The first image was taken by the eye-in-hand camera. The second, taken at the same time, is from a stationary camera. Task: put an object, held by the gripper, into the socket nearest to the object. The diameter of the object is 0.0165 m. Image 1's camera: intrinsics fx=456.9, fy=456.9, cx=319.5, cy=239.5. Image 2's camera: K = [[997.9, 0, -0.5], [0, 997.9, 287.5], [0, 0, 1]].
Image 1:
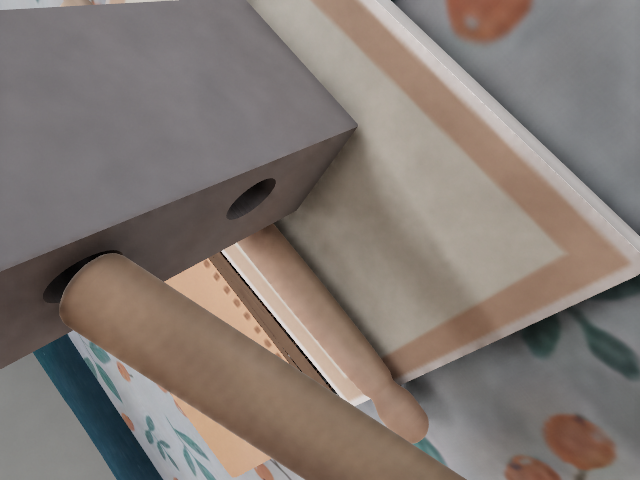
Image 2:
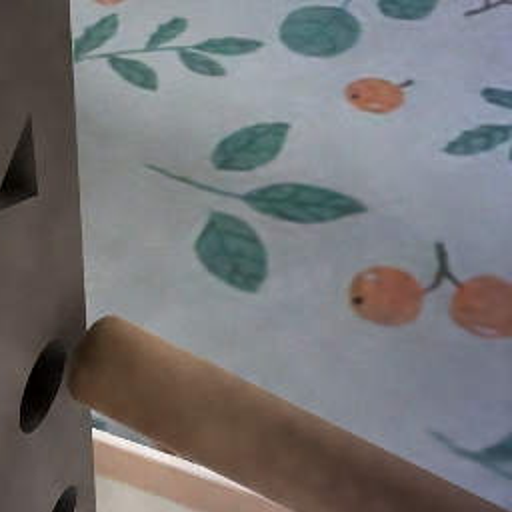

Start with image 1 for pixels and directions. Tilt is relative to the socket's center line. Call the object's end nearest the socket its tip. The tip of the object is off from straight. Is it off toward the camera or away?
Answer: toward
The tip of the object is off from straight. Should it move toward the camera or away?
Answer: away
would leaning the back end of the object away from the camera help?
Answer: no
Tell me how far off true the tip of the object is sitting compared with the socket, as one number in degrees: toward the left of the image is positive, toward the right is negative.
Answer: 19.0°
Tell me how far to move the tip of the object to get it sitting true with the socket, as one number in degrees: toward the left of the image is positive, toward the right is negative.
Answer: -19.0°
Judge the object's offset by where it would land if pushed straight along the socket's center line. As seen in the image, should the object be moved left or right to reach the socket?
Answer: Right
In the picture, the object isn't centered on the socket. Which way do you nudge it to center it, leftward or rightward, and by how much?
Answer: Rightward, 1.2 mm
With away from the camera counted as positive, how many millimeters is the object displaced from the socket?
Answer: -8.1 mm
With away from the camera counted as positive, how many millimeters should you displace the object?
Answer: 8.1 mm
